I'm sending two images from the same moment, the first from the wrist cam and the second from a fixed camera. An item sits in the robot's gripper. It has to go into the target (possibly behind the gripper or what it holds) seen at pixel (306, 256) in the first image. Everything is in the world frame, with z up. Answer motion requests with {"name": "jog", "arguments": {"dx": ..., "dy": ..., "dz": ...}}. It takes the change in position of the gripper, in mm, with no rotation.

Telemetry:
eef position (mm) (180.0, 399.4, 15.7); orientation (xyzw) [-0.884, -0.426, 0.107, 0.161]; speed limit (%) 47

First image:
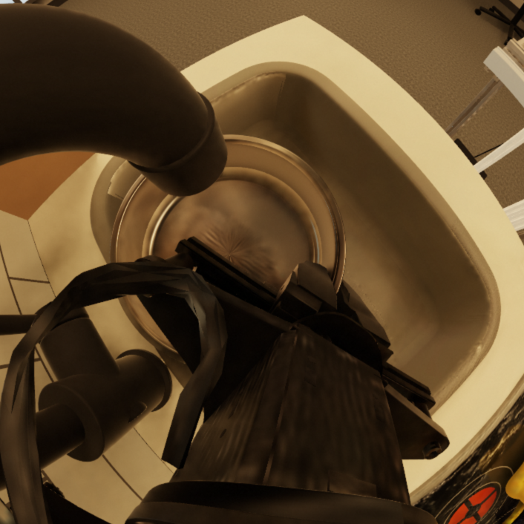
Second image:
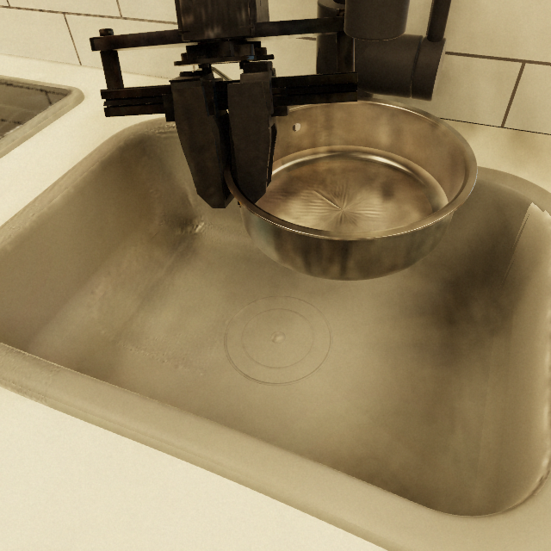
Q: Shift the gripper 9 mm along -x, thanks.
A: {"name": "jog", "arguments": {"dx": -9.0, "dy": 0.0, "dz": 0.0}}
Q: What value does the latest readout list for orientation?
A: [-0.884, -0.426, 0.107, 0.161]
